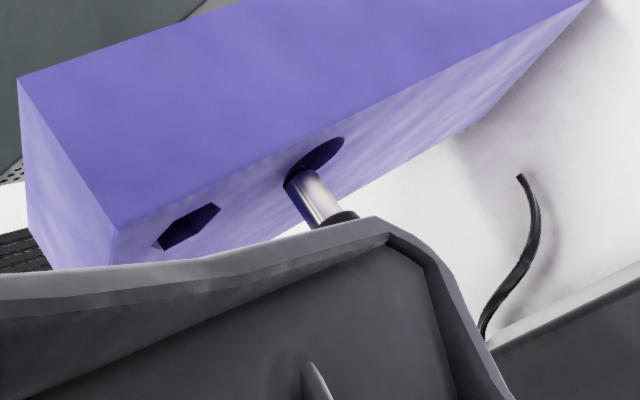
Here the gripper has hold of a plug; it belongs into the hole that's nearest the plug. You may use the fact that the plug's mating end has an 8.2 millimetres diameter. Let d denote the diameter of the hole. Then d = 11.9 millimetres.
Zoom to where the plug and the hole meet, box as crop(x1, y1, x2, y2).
crop(200, 80, 400, 280)
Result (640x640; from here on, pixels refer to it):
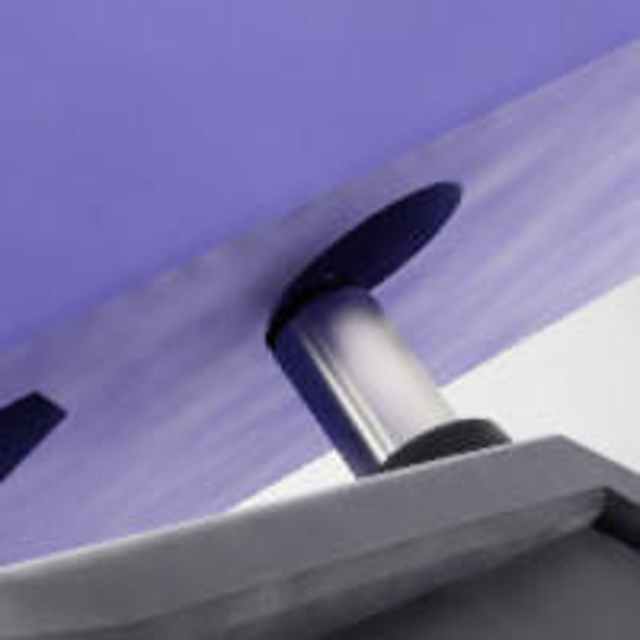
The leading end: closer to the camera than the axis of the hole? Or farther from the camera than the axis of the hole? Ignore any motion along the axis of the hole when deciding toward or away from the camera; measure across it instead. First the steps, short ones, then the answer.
Leading end at [311, 309], hole at [365, 258]
Gap along the axis ≈ 1.6 mm
Pushed straight in, it lands at [292, 283]
Its miss has a component of 23.9 px closer to the camera
Scale that way ≈ 5.31 px/mm
Offset = 23.9 / 5.31 = 4.5 mm
=> Closer
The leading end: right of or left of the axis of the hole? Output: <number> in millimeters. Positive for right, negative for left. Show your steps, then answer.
Leading end at [311, 309], hole at [365, 258]
Gap along the axis ≈ 1.6 mm
Pushed straight in, it lands at [292, 283]
Its miss has a component of 73.6 px left
Scale that way ≈ 20.6 px/mm
Offset = 73.6 / 20.6 = 3.6 mm
=> -3.6
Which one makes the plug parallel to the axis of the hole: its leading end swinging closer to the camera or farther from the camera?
Closer
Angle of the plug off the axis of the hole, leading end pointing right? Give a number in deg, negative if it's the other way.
1
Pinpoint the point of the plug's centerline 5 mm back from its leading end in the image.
[365, 387]
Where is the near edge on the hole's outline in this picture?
[348, 231]
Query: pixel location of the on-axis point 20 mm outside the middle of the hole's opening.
[608, 584]
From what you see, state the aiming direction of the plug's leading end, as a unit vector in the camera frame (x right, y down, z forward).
[-0.52, -0.75, 0.42]
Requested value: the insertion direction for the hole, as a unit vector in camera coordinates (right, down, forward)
[-0.58, -0.79, 0.20]
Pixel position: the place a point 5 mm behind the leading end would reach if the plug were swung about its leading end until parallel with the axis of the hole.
[372, 392]
